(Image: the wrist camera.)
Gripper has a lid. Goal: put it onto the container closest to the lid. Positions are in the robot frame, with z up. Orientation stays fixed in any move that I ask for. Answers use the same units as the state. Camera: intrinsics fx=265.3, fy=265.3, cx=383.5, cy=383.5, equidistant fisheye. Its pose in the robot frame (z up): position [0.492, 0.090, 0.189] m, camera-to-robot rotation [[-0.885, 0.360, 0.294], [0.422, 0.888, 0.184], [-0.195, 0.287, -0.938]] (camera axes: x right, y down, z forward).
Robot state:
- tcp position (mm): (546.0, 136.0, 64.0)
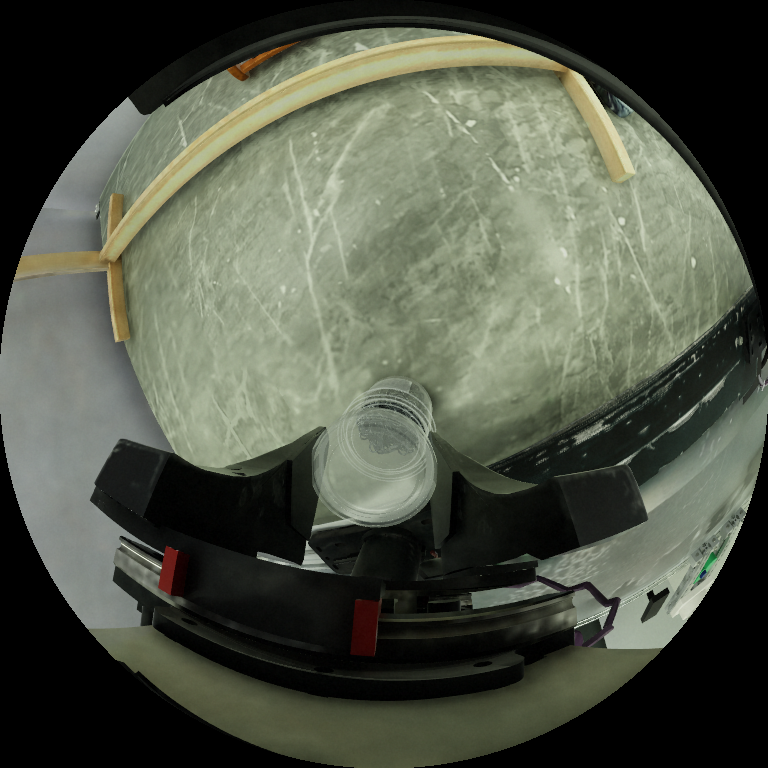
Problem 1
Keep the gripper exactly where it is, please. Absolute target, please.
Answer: (546.0, 136.0, 64.0)
